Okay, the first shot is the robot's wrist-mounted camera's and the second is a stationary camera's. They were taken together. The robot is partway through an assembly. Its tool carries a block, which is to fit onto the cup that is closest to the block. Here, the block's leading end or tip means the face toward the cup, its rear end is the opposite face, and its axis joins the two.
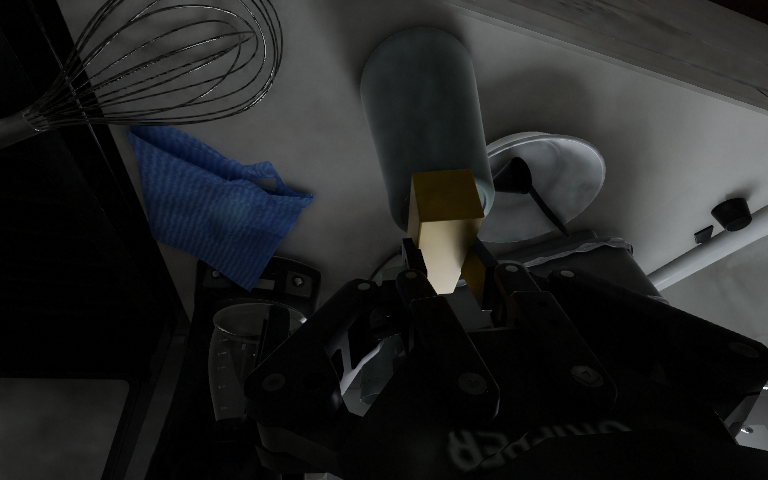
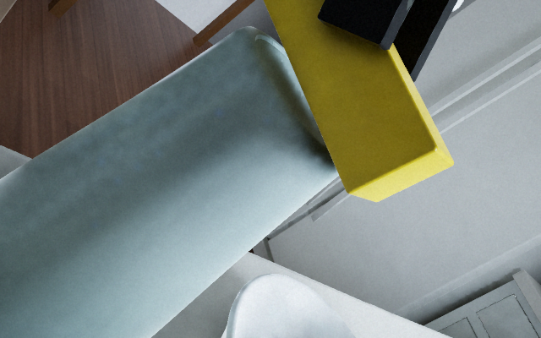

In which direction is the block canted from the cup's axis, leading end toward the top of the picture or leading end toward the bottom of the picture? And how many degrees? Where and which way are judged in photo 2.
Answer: Up, 5.8°
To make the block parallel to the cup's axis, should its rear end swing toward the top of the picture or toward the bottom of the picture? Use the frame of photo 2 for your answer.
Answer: Up
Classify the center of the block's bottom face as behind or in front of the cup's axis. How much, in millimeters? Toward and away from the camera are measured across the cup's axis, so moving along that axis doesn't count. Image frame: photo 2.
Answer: In front, 7 mm
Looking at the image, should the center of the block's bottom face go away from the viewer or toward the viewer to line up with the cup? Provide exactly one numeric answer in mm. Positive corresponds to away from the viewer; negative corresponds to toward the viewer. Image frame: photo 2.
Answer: +7
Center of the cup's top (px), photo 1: x=442, y=209
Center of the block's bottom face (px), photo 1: x=432, y=221
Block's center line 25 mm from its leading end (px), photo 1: x=439, y=261
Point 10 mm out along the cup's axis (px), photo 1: x=445, y=222
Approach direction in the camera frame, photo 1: [-0.05, -0.80, 0.60]
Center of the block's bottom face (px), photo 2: x=310, y=83
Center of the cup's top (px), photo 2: x=299, y=95
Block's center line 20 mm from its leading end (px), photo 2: x=366, y=49
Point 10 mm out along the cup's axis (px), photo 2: x=323, y=77
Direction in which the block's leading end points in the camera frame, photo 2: [-0.82, 0.45, 0.36]
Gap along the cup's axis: 7 mm
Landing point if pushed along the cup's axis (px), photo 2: x=293, y=95
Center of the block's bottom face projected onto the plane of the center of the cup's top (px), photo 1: x=430, y=212
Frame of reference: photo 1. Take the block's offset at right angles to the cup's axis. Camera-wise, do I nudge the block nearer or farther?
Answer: nearer
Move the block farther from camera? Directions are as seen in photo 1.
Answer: No
